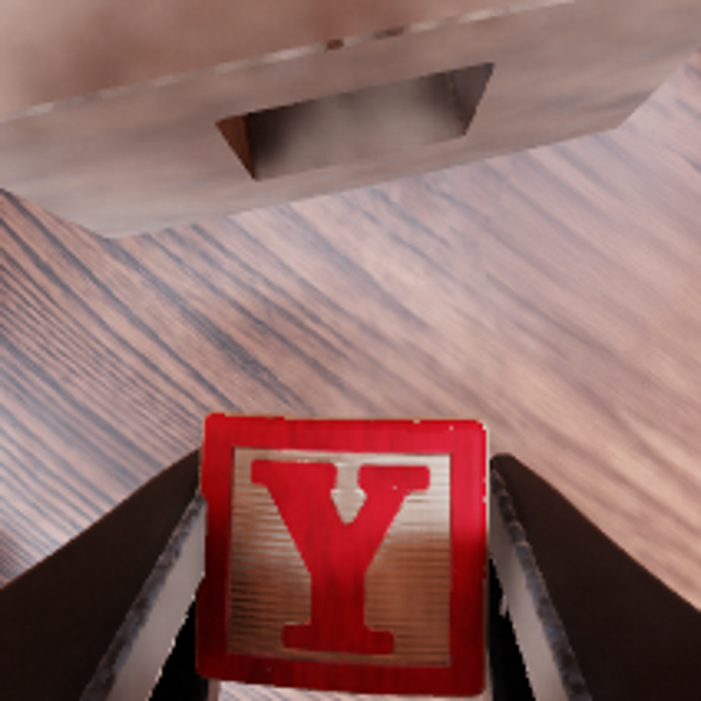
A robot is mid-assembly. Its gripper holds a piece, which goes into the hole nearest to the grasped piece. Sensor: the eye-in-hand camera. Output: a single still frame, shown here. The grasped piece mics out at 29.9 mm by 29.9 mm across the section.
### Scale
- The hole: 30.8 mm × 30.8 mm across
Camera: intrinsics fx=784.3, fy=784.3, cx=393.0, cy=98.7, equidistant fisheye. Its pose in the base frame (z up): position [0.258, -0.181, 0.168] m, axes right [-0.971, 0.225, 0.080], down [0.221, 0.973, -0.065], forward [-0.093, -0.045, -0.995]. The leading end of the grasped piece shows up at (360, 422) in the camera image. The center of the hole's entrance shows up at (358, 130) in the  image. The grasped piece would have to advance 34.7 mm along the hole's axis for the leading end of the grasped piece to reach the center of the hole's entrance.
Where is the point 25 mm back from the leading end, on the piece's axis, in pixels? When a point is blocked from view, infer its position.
(356, 623)

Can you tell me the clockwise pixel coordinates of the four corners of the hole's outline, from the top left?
(212, 120), (497, 60), (465, 136), (254, 182)

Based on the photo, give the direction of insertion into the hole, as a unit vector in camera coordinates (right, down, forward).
[-0.23, -0.93, 0.30]

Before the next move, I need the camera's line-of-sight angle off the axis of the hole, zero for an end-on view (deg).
74 degrees

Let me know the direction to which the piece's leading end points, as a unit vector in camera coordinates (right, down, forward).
[0.01, -0.90, 0.44]

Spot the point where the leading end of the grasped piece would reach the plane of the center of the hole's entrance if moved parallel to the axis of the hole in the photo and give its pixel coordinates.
(299, 147)

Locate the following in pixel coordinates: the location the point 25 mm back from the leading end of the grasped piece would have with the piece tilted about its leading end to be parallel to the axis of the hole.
(407, 611)

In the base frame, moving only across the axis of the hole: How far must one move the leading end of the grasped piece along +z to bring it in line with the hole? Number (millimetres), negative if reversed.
2

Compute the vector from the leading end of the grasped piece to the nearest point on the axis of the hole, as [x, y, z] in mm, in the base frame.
[-7.6, -0.5, 2.2]

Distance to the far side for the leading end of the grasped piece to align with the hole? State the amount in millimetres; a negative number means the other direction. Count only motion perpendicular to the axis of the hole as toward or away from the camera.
-2

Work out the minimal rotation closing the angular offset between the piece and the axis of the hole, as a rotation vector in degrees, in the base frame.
[-8, -3, 13]

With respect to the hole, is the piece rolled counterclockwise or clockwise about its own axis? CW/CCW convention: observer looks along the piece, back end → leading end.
Counterclockwise

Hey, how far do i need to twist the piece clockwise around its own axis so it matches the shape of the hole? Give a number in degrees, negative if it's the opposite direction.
6

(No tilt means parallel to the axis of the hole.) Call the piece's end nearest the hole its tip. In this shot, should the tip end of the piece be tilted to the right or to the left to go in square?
It should be tilted to the left.

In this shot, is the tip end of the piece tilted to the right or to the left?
It's tilted to the right.

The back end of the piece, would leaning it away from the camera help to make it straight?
Yes

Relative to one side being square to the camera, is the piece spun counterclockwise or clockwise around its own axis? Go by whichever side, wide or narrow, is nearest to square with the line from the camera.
Counterclockwise

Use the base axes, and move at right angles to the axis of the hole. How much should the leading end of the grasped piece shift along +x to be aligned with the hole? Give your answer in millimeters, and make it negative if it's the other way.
-8

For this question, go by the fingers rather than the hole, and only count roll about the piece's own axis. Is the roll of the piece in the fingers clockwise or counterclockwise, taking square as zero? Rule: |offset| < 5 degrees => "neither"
Counterclockwise

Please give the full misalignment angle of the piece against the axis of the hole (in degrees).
16 degrees
